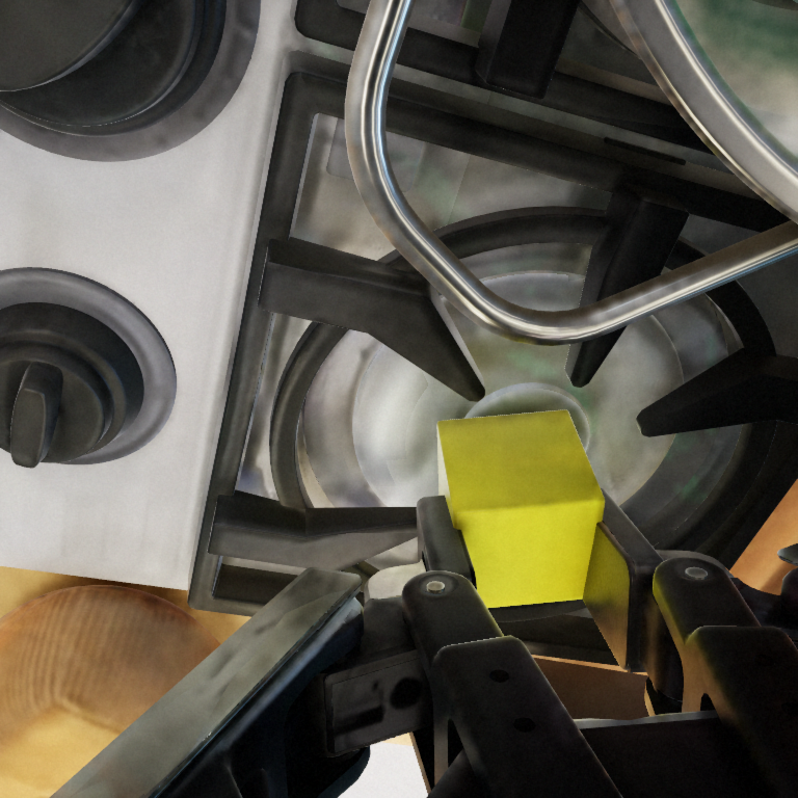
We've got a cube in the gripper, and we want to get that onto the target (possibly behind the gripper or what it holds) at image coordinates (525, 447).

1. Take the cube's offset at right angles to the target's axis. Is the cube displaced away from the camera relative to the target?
Yes
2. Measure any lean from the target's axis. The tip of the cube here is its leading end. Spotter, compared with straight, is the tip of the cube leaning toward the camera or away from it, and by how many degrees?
Toward the camera, 1.6°
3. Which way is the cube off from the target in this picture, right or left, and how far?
Left, 6.6 mm
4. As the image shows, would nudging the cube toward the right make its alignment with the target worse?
No
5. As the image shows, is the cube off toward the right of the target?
No
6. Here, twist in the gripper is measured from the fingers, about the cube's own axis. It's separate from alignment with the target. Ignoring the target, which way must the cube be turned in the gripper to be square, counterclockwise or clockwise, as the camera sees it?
It must be turned clockwise in the gripper.
